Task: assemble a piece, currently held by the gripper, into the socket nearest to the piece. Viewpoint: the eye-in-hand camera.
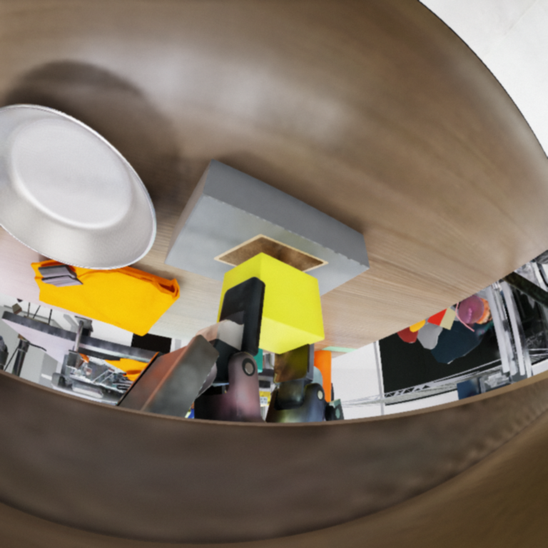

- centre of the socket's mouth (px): (271, 260)
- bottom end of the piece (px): (271, 276)
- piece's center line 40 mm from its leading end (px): (270, 337)
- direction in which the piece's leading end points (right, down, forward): [0.01, -0.73, 0.68]
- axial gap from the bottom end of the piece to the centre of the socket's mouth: 9 mm
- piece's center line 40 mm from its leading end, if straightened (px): (270, 343)
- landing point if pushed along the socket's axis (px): (271, 263)

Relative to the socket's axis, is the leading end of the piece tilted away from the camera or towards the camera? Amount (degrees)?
away, 12.2°

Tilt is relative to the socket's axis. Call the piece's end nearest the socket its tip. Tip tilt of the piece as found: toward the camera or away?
As found, the tip is tilted 12.2° away from the camera.

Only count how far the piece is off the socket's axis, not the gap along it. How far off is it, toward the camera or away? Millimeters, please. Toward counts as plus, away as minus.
-2 mm

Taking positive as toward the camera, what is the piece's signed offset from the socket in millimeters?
-2 mm
